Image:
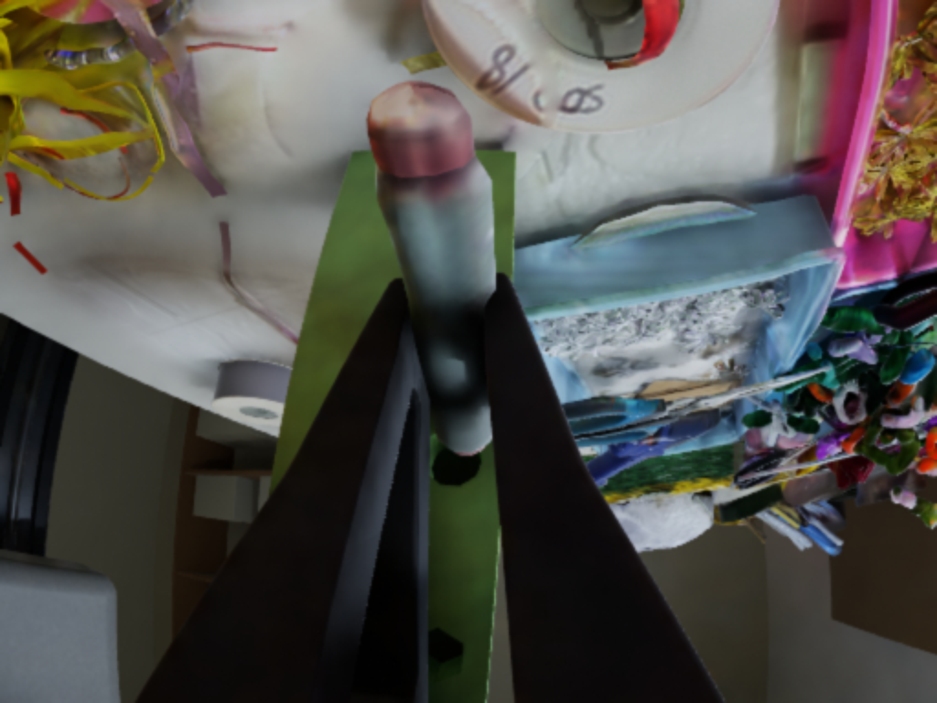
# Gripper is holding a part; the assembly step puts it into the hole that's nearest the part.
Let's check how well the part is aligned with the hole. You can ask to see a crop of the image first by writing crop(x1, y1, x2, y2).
crop(340, 320, 610, 590)
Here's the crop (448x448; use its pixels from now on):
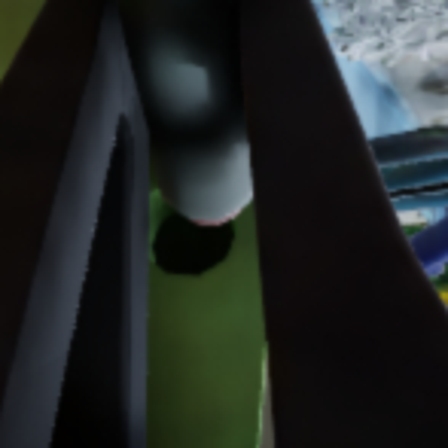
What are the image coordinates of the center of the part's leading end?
(212, 204)
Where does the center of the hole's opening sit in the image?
(186, 226)
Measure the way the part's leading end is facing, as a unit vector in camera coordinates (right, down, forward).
[0.07, 0.61, 0.79]
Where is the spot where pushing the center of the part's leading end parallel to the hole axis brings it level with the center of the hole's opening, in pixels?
(212, 205)
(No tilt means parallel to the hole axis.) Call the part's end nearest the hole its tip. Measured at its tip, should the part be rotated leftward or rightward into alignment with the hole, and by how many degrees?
Leftward, 2°
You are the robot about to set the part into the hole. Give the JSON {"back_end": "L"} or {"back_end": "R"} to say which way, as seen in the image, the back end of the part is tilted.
{"back_end": "L"}
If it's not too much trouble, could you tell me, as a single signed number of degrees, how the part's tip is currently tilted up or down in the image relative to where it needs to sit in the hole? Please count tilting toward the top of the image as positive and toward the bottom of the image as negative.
-14°
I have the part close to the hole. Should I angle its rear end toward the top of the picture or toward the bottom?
Bottom
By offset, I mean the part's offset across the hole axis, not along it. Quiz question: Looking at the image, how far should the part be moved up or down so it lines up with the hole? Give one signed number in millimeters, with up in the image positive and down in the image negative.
-2.6 mm
